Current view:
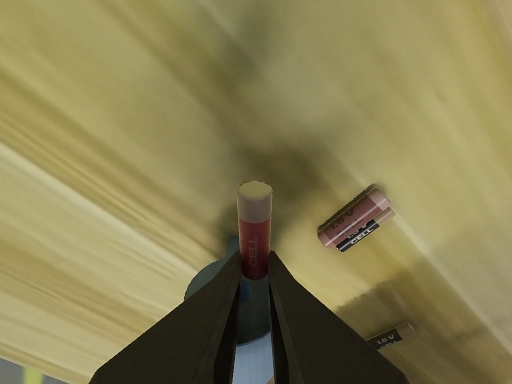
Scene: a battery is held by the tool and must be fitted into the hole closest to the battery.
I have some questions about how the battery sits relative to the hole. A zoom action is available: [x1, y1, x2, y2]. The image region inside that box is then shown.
[190, 190, 370, 370]
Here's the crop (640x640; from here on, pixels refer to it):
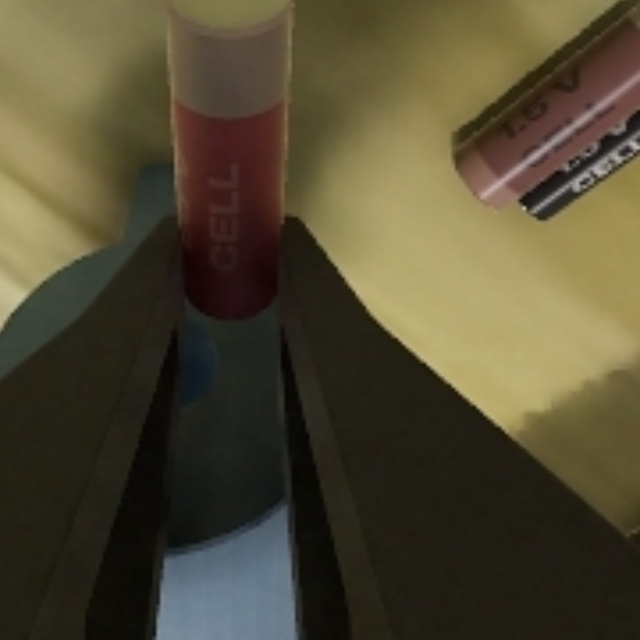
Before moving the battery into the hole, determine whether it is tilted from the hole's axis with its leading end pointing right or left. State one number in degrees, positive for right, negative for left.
0
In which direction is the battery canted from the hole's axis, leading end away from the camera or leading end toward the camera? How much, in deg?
Away, 6°
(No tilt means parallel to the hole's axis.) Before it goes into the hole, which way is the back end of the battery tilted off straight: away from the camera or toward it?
The back end is tilted 6° toward the camera.
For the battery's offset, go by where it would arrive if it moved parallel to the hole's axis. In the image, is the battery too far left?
No
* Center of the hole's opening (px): x=163, y=361
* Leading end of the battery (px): x=230, y=285
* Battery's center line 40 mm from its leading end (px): x=229, y=70
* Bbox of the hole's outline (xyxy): [107, 316, 218, 411]
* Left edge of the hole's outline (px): x=107, y=364
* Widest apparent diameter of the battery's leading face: 94 px
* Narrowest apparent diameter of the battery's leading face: 79 px
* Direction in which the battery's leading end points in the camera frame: [0.00, 0.84, 0.54]
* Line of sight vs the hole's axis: 39°
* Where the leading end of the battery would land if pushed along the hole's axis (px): x=231, y=348
